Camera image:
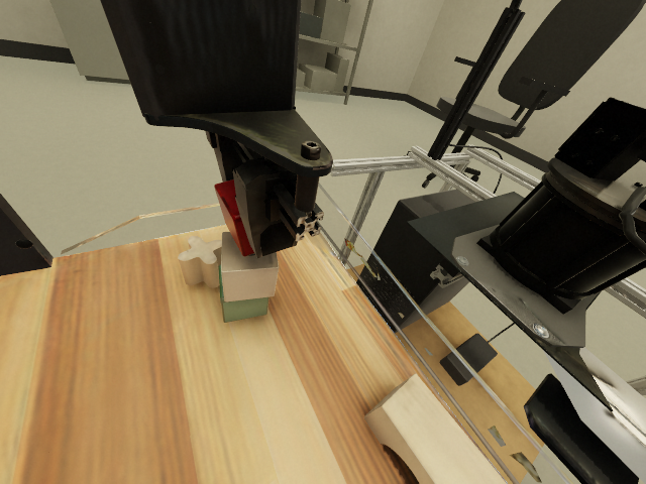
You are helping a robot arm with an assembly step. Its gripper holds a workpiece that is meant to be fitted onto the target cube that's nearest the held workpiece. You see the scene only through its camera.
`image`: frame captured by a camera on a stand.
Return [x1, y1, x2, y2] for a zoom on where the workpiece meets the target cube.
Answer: [170, 140, 320, 290]
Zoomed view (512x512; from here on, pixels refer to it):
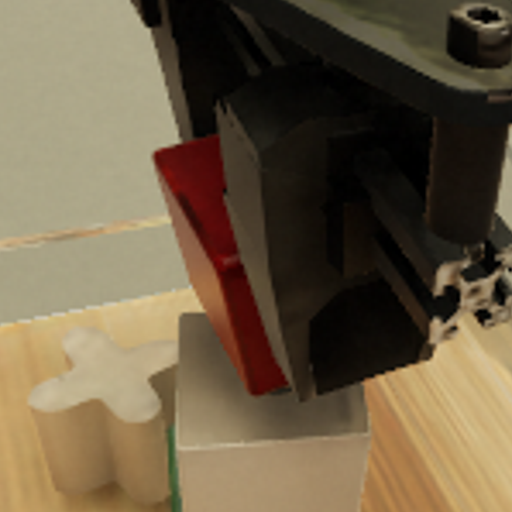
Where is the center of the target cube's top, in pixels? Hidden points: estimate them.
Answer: x=272, y=369
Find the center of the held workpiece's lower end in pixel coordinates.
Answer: x=307, y=311
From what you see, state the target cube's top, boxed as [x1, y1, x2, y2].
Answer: [174, 305, 374, 449]
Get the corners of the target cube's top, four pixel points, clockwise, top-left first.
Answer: x=176, y=309, x=350, y=305, x=374, y=434, x=174, y=449
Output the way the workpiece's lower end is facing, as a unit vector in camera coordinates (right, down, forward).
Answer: [-0.09, 0.65, 0.75]
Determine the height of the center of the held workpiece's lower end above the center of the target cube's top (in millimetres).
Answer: 5 mm
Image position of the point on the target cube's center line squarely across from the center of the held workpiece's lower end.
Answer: x=272, y=346
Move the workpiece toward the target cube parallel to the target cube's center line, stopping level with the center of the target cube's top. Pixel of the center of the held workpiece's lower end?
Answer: x=306, y=334
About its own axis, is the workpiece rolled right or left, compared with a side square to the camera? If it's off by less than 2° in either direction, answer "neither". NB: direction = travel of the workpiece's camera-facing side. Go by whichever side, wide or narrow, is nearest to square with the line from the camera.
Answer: right
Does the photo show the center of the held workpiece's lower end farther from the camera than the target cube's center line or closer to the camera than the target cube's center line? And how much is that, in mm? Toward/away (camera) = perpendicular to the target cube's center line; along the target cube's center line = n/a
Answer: farther, 9 mm
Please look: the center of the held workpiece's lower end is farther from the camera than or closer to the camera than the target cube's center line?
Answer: farther
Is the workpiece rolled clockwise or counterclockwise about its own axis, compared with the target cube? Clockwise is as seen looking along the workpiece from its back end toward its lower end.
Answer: counterclockwise
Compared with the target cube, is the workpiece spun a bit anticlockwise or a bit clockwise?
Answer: anticlockwise
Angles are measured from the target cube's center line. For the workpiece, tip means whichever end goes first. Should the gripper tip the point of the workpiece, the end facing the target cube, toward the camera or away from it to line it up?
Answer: Toward the camera
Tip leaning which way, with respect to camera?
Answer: Away from the camera.
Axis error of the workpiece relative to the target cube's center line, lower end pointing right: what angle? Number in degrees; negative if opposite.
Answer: 8
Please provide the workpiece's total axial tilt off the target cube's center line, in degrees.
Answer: 9°
